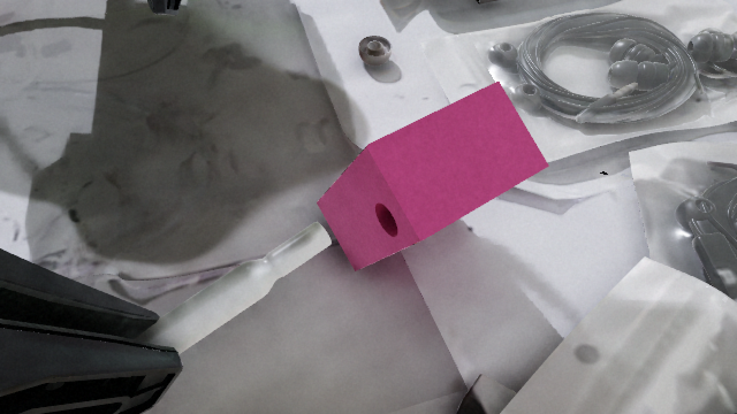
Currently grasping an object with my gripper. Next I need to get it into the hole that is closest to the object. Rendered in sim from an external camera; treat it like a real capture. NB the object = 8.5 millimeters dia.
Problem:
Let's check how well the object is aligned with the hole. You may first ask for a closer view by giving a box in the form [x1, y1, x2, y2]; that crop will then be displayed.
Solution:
[160, 70, 440, 350]
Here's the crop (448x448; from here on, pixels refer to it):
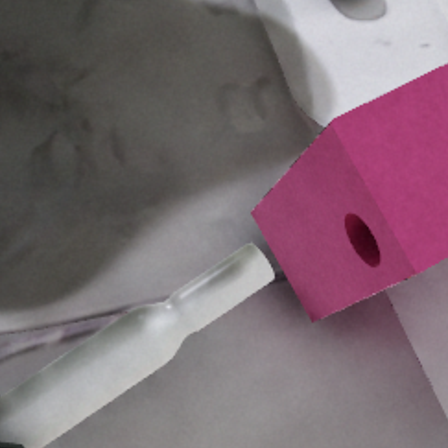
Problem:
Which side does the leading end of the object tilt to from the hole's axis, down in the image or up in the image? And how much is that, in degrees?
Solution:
5° up
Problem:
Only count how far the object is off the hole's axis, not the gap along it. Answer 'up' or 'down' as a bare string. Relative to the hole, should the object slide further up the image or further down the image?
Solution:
down
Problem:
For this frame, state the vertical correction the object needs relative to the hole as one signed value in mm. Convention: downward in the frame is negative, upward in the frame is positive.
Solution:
-4 mm
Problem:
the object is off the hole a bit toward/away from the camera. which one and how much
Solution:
toward, 8 mm
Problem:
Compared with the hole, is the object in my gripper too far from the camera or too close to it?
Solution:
It's too close to the camera.
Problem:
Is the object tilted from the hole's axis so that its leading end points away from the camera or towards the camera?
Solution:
Towards
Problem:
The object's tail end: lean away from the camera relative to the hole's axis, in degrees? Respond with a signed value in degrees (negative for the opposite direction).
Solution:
9
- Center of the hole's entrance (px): (362, 240)
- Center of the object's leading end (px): (263, 259)
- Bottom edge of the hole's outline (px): (377, 267)
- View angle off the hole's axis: 67°
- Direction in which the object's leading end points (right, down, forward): [0.81, -0.55, 0.23]
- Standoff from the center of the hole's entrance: 18 mm
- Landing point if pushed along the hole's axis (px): (367, 203)
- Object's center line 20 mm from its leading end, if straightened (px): (134, 329)
